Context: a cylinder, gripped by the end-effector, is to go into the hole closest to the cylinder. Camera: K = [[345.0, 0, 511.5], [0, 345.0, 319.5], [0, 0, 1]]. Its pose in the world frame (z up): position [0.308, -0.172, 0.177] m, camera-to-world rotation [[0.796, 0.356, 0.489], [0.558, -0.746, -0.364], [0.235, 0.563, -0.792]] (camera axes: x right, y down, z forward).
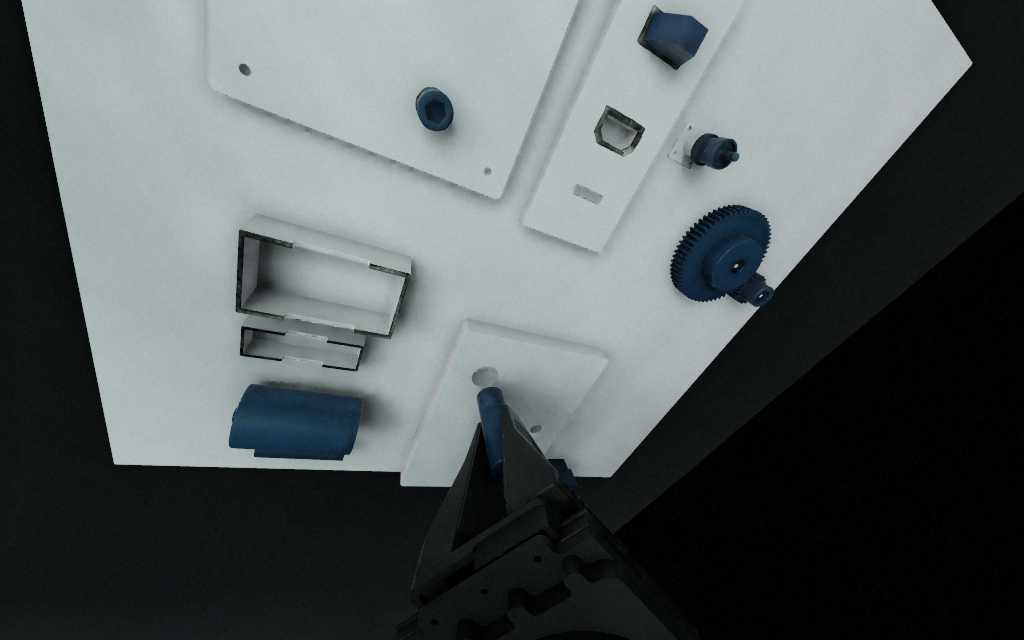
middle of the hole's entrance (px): (485, 376)
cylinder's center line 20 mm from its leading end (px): (496, 421)
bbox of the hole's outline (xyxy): [471, 366, 498, 386]
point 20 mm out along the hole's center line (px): (491, 400)
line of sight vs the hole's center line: 45.1 degrees
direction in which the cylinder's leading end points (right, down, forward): [-0.23, -0.53, 0.82]
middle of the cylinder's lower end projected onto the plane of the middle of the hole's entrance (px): (485, 378)
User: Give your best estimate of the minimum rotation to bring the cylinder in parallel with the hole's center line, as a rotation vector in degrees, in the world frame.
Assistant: [2, 2, 0]
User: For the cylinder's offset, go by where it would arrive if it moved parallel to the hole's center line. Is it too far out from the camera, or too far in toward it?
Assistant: Too far out from the camera, 2 mm.
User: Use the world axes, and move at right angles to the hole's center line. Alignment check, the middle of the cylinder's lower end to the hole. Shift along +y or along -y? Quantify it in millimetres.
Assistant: 1 mm +y
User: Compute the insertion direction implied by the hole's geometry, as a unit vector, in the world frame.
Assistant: [0.00, 0.00, -1.00]
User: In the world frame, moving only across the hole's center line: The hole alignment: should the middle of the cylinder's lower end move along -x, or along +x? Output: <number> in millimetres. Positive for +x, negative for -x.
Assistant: -1
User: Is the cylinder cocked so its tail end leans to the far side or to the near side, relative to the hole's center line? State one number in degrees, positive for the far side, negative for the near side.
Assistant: -2.3
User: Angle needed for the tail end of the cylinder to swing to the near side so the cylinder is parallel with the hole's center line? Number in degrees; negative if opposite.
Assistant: -2.3
